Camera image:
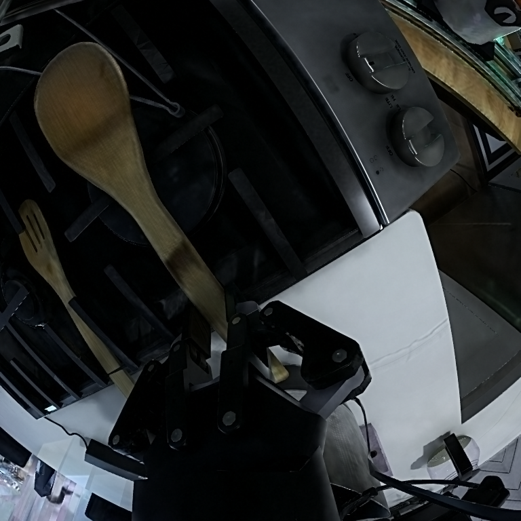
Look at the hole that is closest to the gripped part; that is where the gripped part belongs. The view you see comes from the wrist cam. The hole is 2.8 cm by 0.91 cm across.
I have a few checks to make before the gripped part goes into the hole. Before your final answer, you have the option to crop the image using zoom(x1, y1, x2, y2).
zoom(240, 320, 400, 480)
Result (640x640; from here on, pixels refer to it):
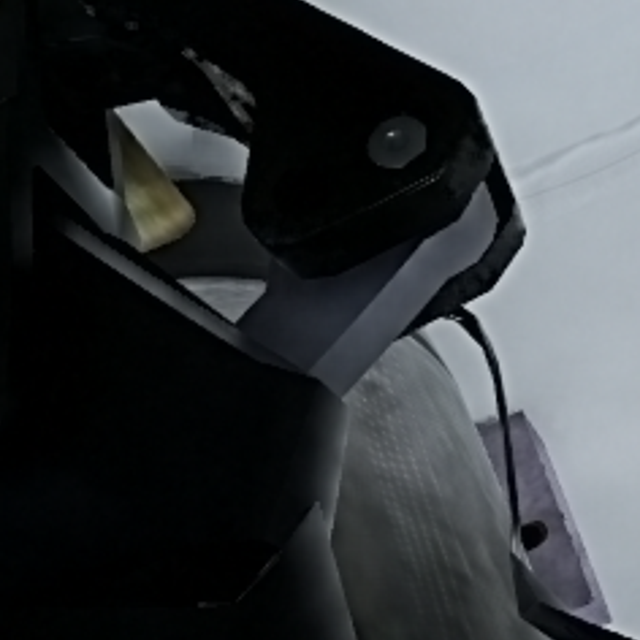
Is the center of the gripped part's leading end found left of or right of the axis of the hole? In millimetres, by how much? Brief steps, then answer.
Leading end at [147, 239], hole at [502, 548]
Gap along the axis ≈ 210.3 mm
Pushed straight in, it lands at [442, 540]
Its miss has a component of 55.8 px left
Scale that way ≈ 2.88 px/mm
Offset = 55.8 / 2.88 = 19.4 mm
Answer: 19.4 mm left
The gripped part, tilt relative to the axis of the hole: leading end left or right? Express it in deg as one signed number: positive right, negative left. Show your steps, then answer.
Leading end at [147, 239]
10 mm back along its center line: [127, 216]
If it were straight, that would be at [124, 214]
The difference has a component of 2.7 px right
At about 4.36 px/mm, that's 2.7 / 4.36 = 0.6 mm
Its back end leans asin(0.6 / 10) = 3° that way, so its leading end points left
Answer: -3
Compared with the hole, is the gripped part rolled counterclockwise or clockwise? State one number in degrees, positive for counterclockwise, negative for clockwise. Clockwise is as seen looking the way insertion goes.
1
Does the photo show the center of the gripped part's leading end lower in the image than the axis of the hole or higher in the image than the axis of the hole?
higher
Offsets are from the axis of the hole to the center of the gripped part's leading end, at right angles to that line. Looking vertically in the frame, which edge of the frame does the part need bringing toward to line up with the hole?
The bottom edge
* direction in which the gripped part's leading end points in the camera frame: [0.47, 0.78, 0.42]
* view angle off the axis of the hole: 24°
